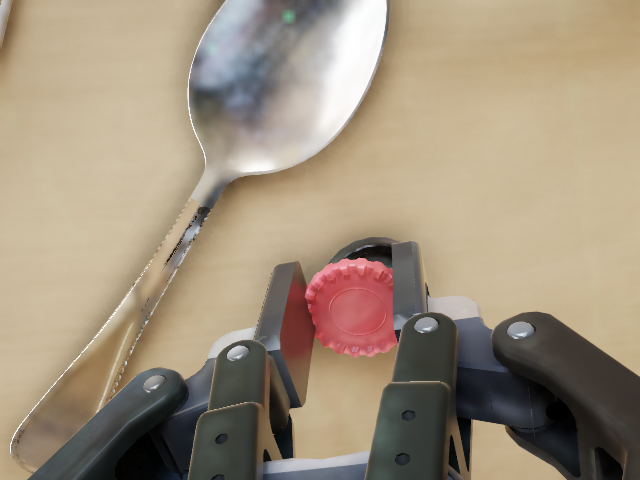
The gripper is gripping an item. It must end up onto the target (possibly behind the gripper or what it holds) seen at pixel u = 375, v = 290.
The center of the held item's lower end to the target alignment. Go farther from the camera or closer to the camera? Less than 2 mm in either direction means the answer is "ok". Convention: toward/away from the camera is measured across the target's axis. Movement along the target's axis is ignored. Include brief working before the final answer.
Leading end at (358, 303), target at (375, 290)
Gap along the axis ≈ 7.5 mm
Pushed straight on, it lands at (354, 290)
Its miss has a component of 7.6 px closer to the camera
Scale that way ≈ 2.73 px/mm
Offset = 7.6 / 2.73 = 2.8 mm
Answer: Farther

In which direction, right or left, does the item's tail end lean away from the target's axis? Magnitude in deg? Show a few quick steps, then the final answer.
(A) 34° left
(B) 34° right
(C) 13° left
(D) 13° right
Leading end at (358, 303)
10 mm back along its center line: (356, 324)
If it were straight, that would be at (364, 323)
The difference has a component of 7.8 px left
At about 3.59 px/mm, that's 7.8 / 3.59 = 2.2 mm
Its tail end leans asin(2.2 / 10) = 13° that way, so its leading end points right
Answer: C

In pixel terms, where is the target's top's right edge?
(425, 274)

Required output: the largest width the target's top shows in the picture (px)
104 px

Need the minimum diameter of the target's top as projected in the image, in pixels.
86 px

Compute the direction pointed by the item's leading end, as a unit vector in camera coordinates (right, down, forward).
[0.11, -0.48, 0.87]

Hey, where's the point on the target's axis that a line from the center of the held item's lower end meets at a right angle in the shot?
(380, 304)
